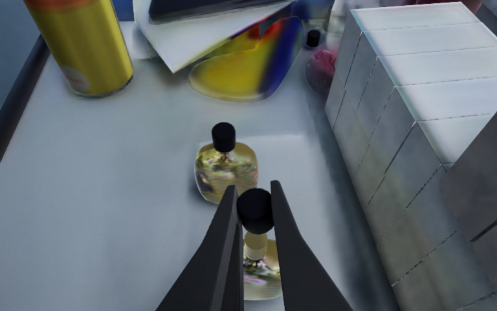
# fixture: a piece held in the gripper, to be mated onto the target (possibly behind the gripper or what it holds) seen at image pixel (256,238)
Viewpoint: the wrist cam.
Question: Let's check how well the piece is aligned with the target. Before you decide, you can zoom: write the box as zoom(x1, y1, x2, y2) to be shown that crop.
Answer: zoom(180, 180, 300, 300)
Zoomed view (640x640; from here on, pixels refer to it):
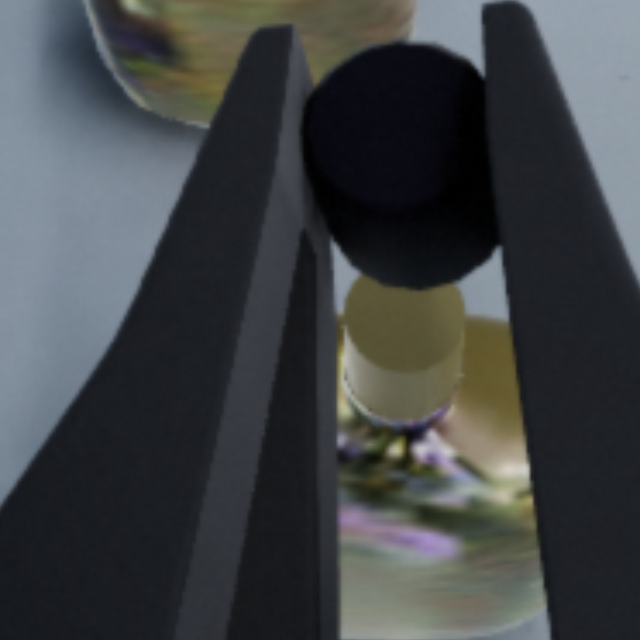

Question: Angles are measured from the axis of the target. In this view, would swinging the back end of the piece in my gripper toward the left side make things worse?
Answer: Yes

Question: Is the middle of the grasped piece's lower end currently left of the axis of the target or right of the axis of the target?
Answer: Right

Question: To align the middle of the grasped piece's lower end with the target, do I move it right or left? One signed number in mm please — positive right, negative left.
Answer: -1

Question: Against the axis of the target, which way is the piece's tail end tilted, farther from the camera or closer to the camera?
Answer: Closer

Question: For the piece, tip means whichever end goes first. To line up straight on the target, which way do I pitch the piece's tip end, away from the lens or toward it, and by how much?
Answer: Toward the lens, 3°

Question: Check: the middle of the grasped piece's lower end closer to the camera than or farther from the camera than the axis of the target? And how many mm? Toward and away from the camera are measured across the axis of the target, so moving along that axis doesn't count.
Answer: Closer, 4 mm

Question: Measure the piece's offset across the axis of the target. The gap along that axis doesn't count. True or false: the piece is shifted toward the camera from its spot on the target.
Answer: True

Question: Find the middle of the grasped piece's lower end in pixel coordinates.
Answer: (420, 201)

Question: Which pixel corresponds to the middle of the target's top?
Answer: (404, 313)

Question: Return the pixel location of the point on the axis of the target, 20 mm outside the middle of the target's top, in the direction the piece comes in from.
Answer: (408, 215)

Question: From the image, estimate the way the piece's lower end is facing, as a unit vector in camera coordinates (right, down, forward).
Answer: [0.15, 0.57, 0.81]

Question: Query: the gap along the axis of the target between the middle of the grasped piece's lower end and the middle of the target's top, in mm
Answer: 29 mm

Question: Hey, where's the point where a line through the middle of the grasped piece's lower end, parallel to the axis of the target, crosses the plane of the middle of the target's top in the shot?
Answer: (412, 350)
